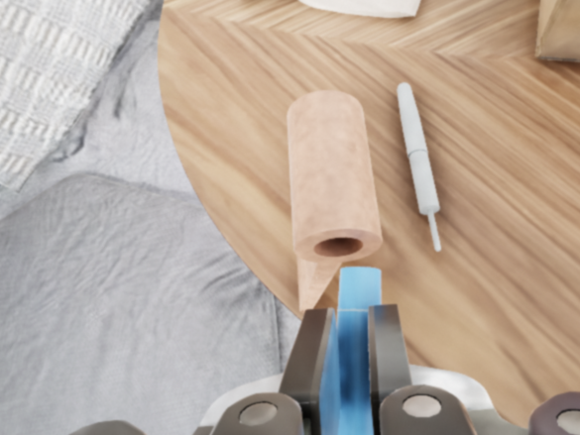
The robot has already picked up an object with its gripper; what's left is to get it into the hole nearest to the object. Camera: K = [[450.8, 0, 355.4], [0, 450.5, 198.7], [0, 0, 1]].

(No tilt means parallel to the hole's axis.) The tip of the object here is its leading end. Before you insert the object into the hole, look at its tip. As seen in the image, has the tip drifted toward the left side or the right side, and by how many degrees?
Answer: The right side, 8.2 degrees

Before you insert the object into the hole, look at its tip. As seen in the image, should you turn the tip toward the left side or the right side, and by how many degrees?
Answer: The left side, 8.2 degrees

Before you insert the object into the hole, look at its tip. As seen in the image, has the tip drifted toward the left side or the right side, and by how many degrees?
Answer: The right side, 8.2 degrees

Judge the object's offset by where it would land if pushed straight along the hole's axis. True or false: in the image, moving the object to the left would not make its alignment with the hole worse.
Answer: True

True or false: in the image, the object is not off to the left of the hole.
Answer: True

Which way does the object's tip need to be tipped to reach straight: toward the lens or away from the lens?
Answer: Away from the lens, by 12.1°.

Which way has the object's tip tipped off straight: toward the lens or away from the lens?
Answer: Toward the lens, by 12.1°.

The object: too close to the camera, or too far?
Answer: Too close

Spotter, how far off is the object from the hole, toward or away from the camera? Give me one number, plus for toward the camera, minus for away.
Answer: +3.0 mm

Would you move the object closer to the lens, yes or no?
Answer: No
